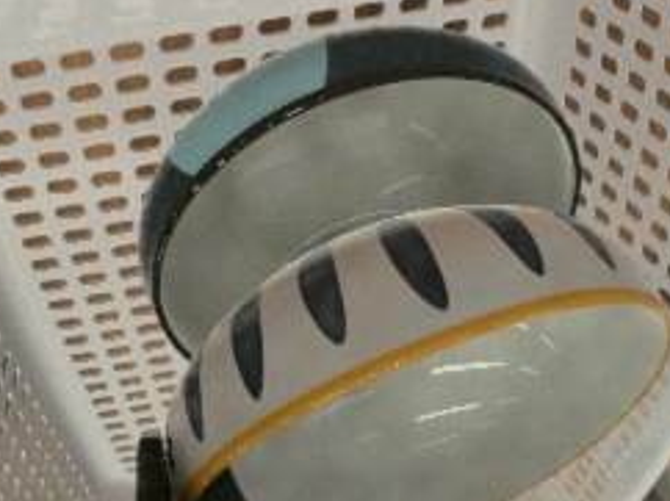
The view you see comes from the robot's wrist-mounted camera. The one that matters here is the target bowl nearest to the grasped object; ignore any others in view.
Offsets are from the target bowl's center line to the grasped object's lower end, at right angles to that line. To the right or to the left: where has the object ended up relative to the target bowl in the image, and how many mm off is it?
To the left, 6 mm
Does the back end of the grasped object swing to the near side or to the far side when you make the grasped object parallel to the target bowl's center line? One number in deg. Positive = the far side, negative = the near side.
-4.3
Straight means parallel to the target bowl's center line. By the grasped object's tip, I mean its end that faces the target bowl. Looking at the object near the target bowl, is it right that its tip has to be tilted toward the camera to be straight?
No
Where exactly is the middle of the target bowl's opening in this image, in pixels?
[382, 263]
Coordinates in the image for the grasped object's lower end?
[364, 281]
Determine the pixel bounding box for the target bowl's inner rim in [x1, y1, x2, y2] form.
[161, 80, 575, 391]
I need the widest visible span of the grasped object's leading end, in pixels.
209 px
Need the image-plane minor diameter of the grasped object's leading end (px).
115 px
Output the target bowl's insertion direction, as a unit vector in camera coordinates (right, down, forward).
[-0.26, -0.51, 0.82]
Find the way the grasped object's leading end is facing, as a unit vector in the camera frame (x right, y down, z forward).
[-0.28, -0.56, 0.78]
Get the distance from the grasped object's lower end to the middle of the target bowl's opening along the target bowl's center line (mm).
3 mm
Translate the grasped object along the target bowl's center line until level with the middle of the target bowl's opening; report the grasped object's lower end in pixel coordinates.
[360, 272]
